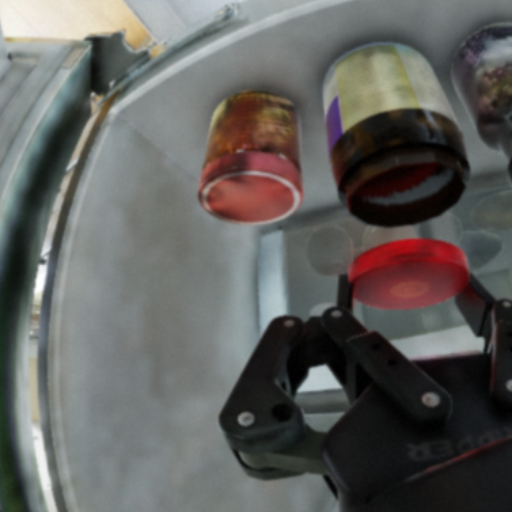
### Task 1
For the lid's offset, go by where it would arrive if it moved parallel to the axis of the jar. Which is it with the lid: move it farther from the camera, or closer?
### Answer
Move it closer to the camera, 33.2 mm.

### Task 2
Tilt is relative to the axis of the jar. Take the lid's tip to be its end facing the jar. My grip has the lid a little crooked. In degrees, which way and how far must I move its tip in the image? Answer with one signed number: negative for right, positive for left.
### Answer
3°

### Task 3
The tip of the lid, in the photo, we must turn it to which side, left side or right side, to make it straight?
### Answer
left

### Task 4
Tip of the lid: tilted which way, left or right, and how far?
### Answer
3° to the right

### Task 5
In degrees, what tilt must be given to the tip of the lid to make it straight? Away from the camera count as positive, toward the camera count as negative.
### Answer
-11°

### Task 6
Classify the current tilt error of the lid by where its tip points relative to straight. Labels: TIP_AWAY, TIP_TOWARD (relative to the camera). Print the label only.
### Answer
TIP_AWAY

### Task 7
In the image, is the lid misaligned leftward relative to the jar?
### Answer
Yes
